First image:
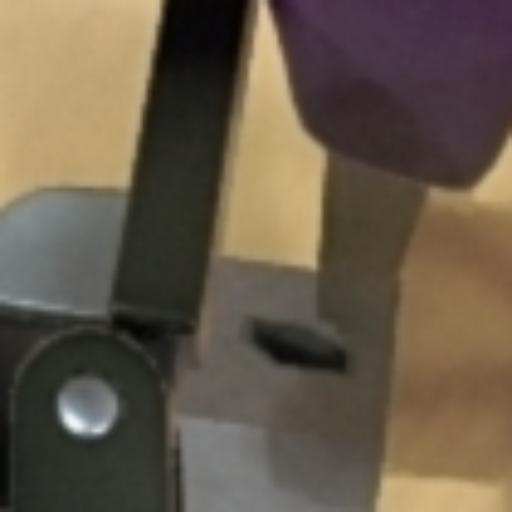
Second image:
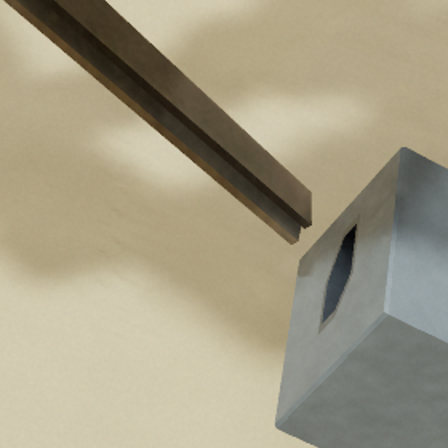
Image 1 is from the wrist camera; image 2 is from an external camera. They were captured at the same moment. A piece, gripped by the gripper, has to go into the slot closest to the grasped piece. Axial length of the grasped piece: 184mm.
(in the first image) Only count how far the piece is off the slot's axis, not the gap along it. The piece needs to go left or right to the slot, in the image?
Left
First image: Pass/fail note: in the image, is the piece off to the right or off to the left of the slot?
Off to the right
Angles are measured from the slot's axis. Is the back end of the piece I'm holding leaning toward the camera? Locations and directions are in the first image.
Yes.
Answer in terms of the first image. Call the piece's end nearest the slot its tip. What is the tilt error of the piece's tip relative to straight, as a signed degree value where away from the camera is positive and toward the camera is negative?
+17°
